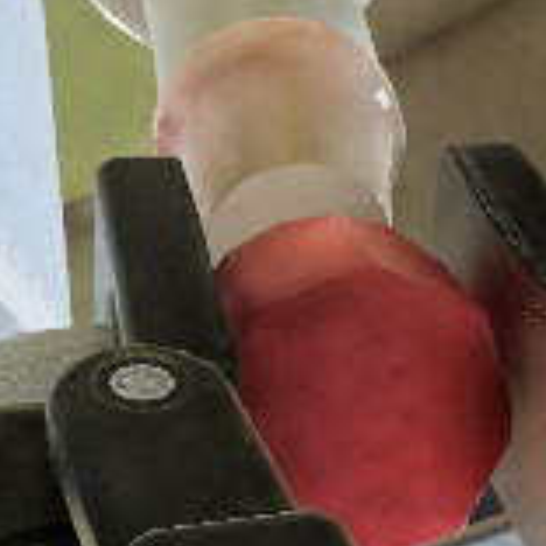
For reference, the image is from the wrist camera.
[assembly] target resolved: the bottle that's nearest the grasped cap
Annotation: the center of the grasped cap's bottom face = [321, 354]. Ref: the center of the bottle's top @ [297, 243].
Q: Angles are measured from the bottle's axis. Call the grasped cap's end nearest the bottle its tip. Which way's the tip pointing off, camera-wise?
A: Away from the camera.

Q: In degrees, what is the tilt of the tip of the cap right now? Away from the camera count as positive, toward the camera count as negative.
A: +13°

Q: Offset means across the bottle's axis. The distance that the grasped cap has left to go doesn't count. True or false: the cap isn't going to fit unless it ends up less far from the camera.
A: False

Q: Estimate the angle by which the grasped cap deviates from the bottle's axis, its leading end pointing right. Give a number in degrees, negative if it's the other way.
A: -8

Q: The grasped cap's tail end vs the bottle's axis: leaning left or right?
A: right
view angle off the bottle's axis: 33 degrees
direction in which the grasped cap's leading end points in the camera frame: [-0.07, -0.24, 0.97]
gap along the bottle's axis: 25.2 mm
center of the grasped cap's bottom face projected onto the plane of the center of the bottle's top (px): [292, 196]
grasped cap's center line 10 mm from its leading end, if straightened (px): [335, 429]
